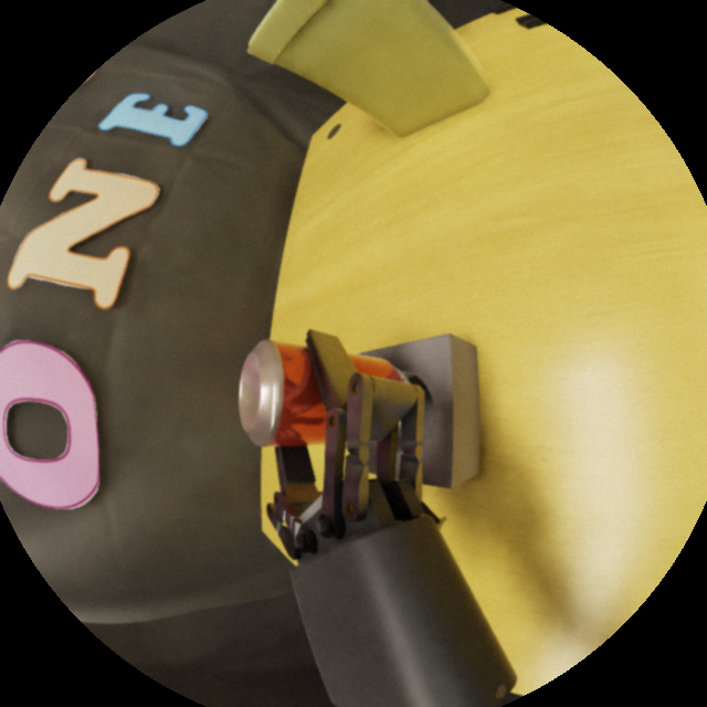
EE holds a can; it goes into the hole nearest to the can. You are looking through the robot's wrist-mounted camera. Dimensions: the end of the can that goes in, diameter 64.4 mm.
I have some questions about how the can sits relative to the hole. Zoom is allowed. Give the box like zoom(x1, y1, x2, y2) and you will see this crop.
zoom(170, 220, 510, 560)
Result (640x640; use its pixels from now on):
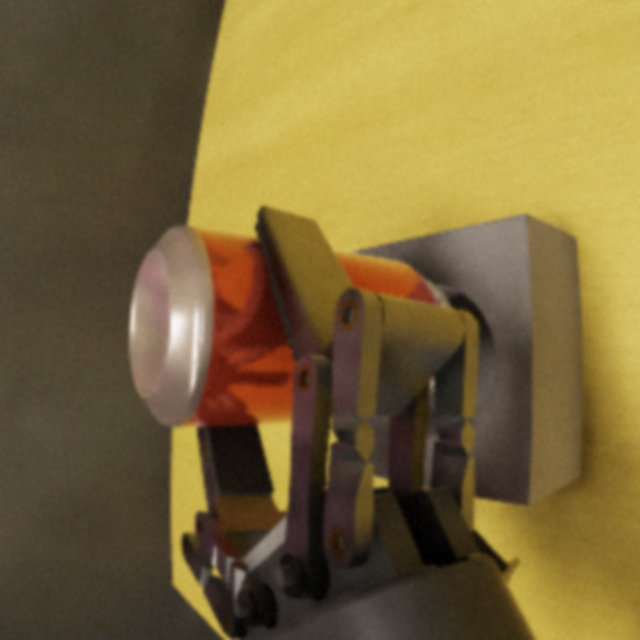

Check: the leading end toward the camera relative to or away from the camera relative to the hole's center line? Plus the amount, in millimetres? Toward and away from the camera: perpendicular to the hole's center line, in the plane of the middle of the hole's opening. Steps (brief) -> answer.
Leading end at [410, 337], hole at [429, 362]
Gap along the axis ≈ 3.9 mm
Pushed straight in, it lands at [416, 337]
Its miss has a component of 13.6 px away from the camera
Scale that way ≈ 1.76 px/mm
Offset = 13.6 / 1.76 = 7.7 mm
Final answer: Away, 7.7 mm

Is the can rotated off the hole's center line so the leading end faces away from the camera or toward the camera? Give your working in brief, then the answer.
If it were straight, the can would be seen about 41° from end-on
It's seen about 44° from end-on
Its tail end leans 44 - 41 = 3° away from the camera, so its leading end points toward the camera
Final answer: Toward
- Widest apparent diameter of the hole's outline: 154 px
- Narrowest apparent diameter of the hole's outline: 121 px
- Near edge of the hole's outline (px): [496, 363]
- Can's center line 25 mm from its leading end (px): [366, 336]
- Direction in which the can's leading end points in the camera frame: [0.79, 0.14, 0.60]
